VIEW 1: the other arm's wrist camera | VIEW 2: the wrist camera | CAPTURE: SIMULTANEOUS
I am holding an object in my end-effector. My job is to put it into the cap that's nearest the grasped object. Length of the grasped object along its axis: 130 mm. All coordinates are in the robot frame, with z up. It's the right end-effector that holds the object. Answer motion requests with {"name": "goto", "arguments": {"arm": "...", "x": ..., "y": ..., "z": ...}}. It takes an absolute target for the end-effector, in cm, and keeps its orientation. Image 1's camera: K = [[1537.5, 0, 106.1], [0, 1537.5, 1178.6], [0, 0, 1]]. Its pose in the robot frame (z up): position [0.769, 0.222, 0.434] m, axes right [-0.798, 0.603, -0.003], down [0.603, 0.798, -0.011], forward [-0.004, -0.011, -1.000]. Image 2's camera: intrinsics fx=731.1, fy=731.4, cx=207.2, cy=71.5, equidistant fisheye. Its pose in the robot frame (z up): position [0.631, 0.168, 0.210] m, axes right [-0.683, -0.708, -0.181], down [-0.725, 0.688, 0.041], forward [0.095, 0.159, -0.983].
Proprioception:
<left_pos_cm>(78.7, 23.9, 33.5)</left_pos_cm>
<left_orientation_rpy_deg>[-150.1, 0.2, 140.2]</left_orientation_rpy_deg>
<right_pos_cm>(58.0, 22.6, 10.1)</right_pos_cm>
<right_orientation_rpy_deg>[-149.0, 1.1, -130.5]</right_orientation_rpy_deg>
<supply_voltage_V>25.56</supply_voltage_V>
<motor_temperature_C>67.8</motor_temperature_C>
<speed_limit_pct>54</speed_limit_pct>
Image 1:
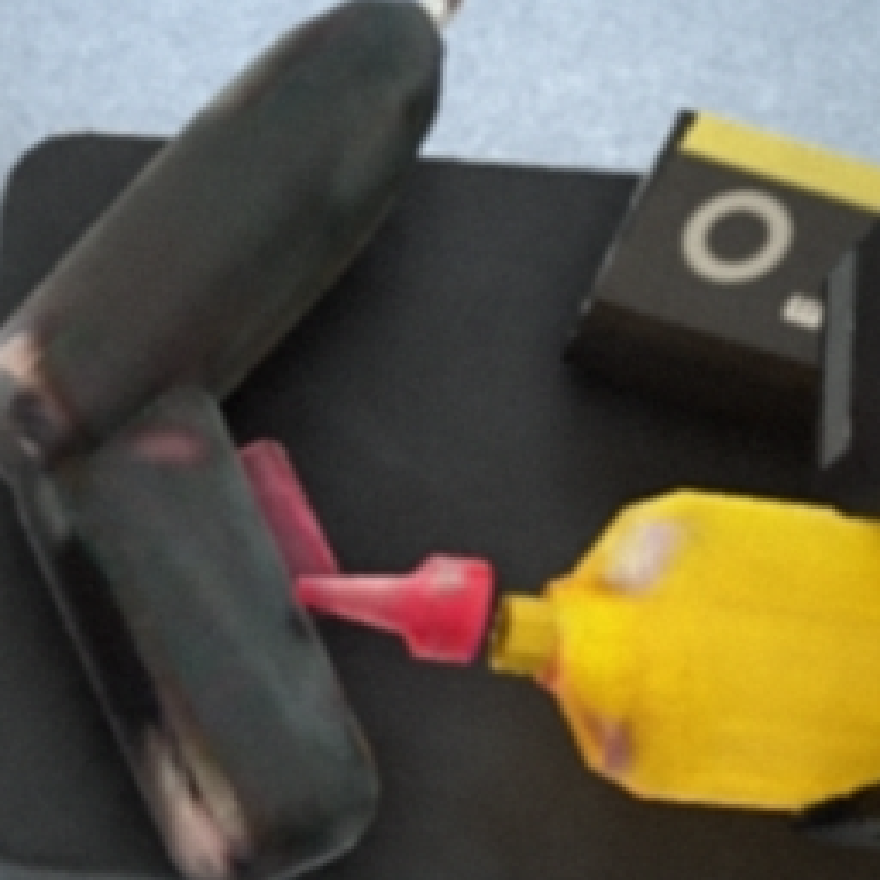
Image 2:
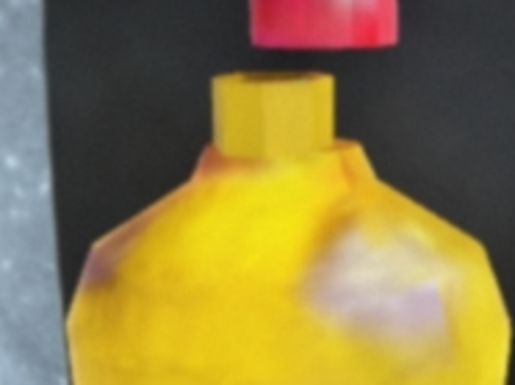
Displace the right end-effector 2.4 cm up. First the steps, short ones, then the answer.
Now at (58.0, 22.6, 10.1)
Move by (0.0, 0.0, 2.4)
x: 58.0 + 0.0 = 58.0
y: 22.6 + 0.0 = 22.6
z: 10.1 + 2.4 = 12.5
=> {"name": "goto", "arguments": {"arm": "right", "x": 58.0, "y": 22.6, "z": 12.5}}

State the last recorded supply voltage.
25.56 V
